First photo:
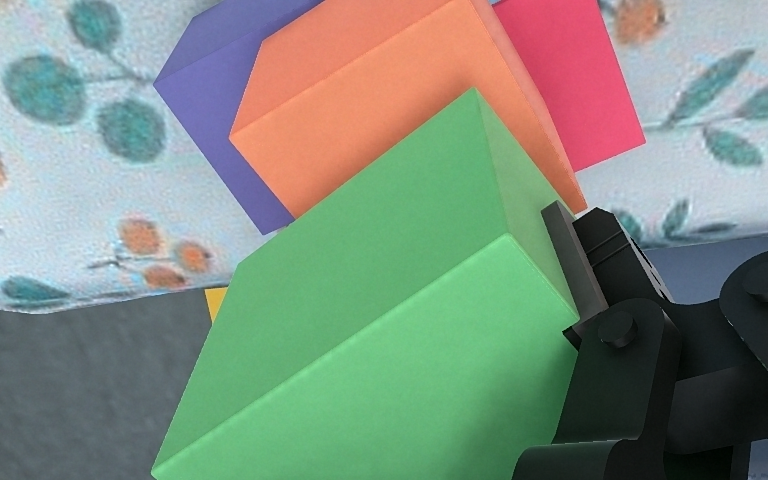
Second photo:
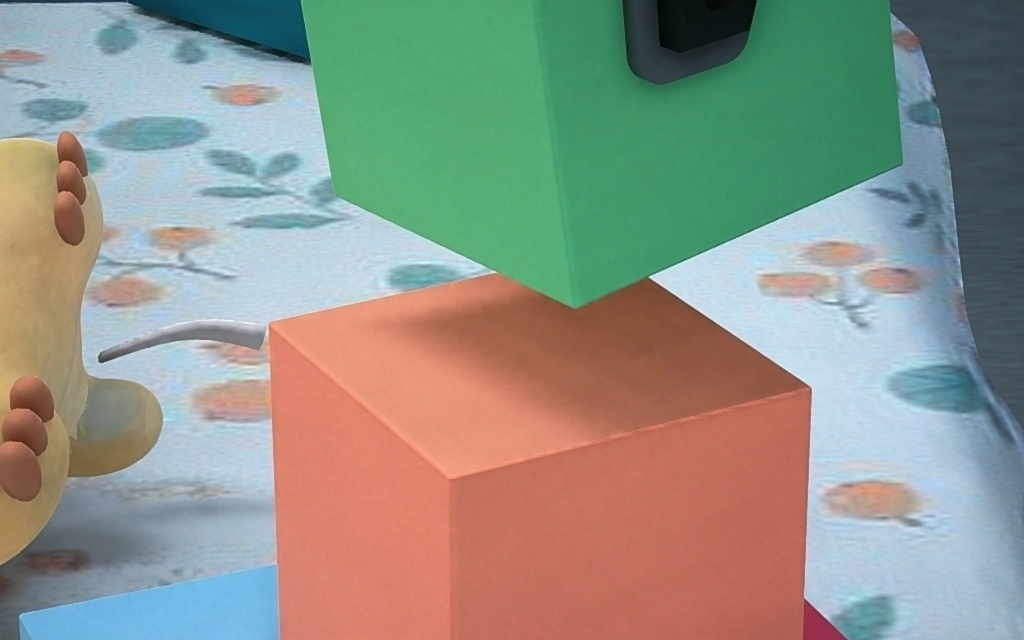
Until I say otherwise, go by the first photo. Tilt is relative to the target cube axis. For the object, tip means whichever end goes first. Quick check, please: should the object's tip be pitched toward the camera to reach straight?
Yes
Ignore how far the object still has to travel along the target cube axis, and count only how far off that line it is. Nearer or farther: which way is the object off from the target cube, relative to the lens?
Farther
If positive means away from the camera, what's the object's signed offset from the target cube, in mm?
+14 mm
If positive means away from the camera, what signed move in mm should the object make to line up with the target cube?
-14 mm
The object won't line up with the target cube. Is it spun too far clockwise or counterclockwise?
It's spun 7° too far counterclockwise.
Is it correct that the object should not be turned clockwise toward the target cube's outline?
No
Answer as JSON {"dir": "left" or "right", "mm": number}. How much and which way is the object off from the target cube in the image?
{"dir": "right", "mm": 5}
